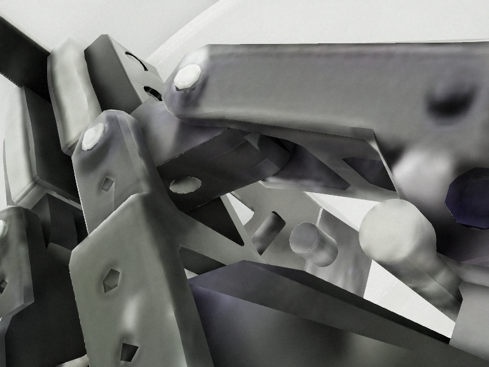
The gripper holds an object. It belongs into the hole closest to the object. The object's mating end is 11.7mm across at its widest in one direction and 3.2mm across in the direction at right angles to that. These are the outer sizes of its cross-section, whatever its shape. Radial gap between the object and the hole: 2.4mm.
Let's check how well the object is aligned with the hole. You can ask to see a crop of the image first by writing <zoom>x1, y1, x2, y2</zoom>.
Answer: <zoom>210, 160, 320, 270</zoom>
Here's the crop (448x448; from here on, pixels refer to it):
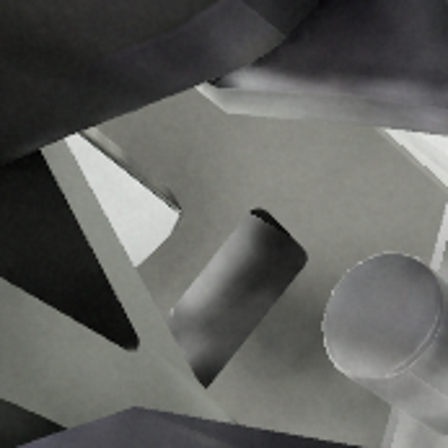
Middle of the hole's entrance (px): (217, 312)
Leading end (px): (130, 253)
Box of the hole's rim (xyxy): [127, 201, 311, 426]
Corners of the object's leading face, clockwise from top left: (71, 289), (178, 193), (191, 217), (82, 314)
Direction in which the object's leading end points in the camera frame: [0.61, 0.50, 0.61]
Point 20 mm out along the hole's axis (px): (38, 219)
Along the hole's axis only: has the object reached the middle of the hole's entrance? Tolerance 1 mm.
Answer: No
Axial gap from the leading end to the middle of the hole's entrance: 6.6 mm
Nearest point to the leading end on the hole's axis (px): (161, 283)
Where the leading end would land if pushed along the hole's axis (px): (185, 282)
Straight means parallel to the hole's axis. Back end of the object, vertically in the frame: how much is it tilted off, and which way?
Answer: 6.8°, up
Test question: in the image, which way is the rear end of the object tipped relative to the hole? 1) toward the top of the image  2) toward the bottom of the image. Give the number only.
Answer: 1
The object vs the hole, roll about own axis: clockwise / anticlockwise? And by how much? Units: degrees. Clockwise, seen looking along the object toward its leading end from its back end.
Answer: Clockwise, 8.7°
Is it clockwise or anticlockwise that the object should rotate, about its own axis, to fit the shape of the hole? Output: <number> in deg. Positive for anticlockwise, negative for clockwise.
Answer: 8.7
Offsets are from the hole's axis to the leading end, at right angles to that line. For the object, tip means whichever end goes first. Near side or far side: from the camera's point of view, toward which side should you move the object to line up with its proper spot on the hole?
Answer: Near side
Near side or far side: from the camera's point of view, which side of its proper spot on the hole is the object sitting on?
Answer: Far side
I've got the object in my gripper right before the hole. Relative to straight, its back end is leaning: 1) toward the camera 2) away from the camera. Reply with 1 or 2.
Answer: 2
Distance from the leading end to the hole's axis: 4.6 mm
